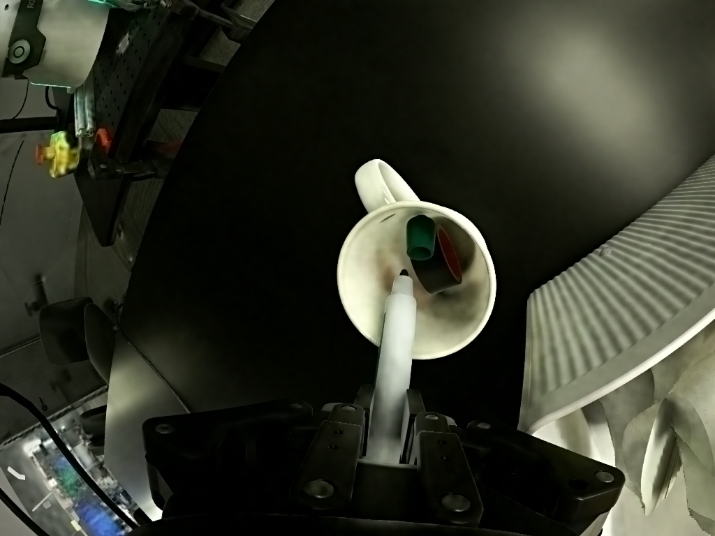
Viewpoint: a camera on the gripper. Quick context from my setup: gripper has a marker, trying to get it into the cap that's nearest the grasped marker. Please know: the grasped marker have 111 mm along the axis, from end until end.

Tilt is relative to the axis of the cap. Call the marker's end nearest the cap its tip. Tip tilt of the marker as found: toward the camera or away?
As found, the tip is tilted 3° away from the camera.
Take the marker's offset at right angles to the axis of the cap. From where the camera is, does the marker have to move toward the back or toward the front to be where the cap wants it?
front
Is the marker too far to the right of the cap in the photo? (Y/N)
N
